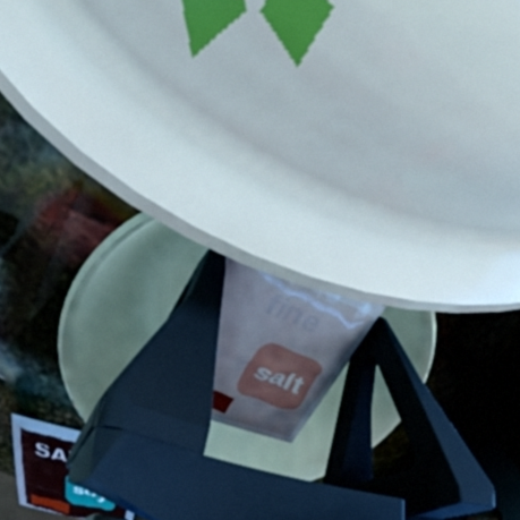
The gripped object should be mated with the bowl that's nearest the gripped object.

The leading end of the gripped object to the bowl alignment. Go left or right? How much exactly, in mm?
Left, 5.7 mm
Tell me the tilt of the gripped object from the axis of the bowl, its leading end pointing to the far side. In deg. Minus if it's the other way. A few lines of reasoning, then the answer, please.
Leading end at (263, 354)
10 mm back along its center line: (268, 369)
If it were straight, that would be at (266, 371)
The difference has a component of 1.5 px to the near side
At about 2.25 px/mm, that's 1.5 / 2.25 = 0.7 mm
Its tail end leans asin(0.7 / 10) = 4° that way, so its leading end points to the far side
So: 4
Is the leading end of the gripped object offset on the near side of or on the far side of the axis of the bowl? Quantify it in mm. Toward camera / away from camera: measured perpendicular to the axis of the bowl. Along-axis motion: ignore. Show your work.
Leading end at (263, 354), bowl at (251, 379)
Gap along the axis ≈ 11.7 mm
Pushed straight in, it lands at (260, 335)
Its miss has a component of 41.8 px to the near side
Scale that way ≈ 2.0 px/mm
Offset = 41.8 / 2.0 = 20.9 mm
So: Near side, 20.9 mm
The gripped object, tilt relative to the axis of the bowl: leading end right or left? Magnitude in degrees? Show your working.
Leading end at (263, 354)
10 mm back along its center line: (268, 369)
If it were straight, that would be at (266, 371)
The difference has a component of 1.9 px right
At about 2.91 px/mm, that's 1.9 / 2.91 = 0.7 mm
Its tail end leans asin(0.7 / 10) = 4° that way, so its leading end points left
So: Left, 4 degrees
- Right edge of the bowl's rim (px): (429, 352)
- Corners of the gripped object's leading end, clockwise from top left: (227, 230), (385, 306), (291, 443), (144, 398)
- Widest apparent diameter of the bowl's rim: 365 px
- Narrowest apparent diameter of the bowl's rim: 294 px
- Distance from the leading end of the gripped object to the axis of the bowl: 21.7 mm
